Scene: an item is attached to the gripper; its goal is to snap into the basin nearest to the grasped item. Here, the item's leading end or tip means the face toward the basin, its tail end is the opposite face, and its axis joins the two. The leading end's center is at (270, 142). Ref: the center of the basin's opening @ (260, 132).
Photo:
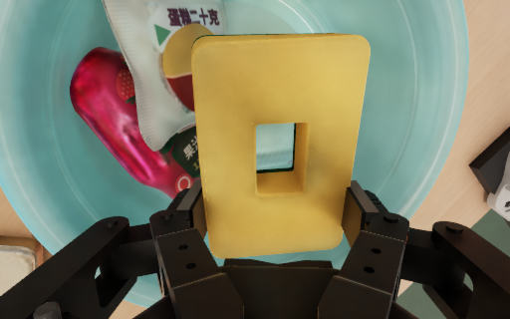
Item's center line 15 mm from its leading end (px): (275, 156)
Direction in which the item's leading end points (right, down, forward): [-0.12, -0.47, 0.87]
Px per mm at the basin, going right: 1.8
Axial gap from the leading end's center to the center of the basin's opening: 14 mm
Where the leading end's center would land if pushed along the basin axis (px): (262, 134)
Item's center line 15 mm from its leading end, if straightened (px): (279, 153)
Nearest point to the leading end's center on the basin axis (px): (268, 141)
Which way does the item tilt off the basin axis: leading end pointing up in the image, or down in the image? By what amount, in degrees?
6° up
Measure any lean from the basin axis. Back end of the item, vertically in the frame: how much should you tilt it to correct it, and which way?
6°, up
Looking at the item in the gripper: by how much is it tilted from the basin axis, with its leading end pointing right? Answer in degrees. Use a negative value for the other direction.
7
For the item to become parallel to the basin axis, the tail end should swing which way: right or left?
Right
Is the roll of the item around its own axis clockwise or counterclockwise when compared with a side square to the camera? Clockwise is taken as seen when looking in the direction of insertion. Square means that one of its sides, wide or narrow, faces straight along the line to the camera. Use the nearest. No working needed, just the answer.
Clockwise
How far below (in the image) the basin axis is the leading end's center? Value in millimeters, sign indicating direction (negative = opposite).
1
